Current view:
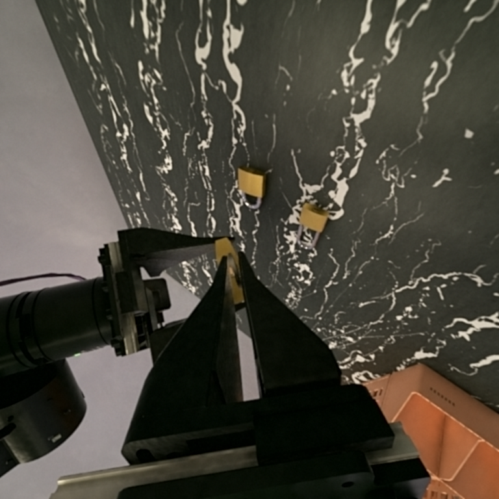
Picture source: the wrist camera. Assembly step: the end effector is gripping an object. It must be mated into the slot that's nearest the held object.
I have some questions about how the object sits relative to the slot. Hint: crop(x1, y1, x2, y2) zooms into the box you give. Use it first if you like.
crop(200, 250, 300, 350)
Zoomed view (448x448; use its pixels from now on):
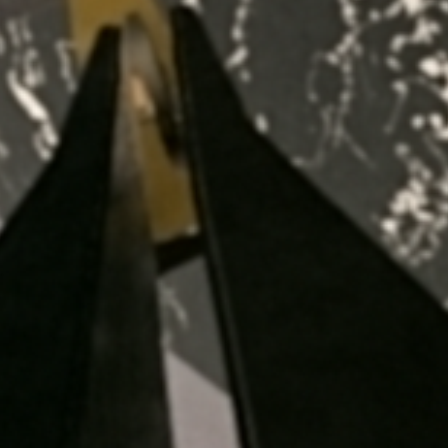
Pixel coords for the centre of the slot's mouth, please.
(134, 87)
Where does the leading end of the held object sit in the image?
(172, 109)
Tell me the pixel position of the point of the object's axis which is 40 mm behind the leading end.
(154, 89)
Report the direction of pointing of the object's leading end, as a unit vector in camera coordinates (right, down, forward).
[0.01, 0.16, 0.99]
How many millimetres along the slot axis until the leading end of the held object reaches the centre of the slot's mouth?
Unclear from nearly end-on: about 3 to 21 mm. A side view would settle it.
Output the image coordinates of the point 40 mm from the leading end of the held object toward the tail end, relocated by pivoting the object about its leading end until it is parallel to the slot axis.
(128, 77)
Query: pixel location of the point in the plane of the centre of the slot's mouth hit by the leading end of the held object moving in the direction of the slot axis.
(181, 115)
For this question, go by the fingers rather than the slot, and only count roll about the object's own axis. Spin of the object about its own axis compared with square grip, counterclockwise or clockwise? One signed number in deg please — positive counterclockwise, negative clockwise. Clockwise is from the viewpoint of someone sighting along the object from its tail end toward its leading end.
11.5
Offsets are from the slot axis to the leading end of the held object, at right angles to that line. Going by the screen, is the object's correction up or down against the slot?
The correction is up on the screen.
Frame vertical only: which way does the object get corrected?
Toward the top
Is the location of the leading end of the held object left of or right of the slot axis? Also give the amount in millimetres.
right, 7.5 mm
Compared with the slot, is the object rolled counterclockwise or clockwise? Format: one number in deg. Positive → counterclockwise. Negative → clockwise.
2.2
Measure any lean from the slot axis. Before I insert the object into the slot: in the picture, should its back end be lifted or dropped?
Lifted
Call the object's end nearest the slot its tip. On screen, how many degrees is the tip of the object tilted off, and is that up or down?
2.0°, up
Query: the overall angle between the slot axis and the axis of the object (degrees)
4.5 degrees
